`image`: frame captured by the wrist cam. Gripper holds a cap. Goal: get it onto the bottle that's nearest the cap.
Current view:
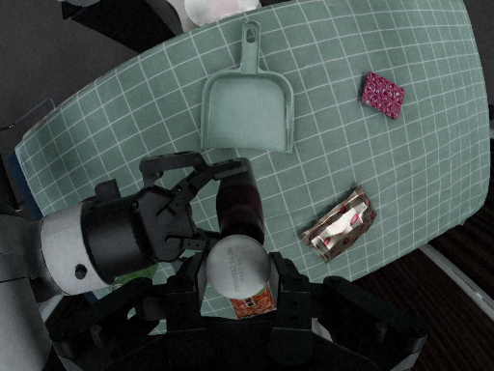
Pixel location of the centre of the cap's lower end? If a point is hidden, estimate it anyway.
(238,264)
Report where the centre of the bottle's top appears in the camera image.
(241,240)
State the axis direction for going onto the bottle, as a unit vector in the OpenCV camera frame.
[-0.05, -0.32, 0.95]
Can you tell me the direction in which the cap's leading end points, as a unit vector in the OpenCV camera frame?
[-0.03, 0.16, 0.99]
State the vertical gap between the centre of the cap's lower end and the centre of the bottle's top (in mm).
26.6 mm
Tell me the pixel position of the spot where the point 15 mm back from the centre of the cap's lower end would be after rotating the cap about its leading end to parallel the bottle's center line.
(238,278)
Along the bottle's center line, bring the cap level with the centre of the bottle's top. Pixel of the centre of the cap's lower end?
(237,243)
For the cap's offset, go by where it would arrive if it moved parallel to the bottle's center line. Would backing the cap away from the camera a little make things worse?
Yes
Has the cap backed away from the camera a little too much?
Yes
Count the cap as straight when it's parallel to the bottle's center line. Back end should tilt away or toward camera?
away
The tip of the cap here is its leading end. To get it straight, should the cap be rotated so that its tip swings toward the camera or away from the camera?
Toward the camera
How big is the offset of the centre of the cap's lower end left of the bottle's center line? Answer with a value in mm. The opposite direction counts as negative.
+3.4
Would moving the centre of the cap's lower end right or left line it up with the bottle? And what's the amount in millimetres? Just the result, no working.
right, 3.4 mm
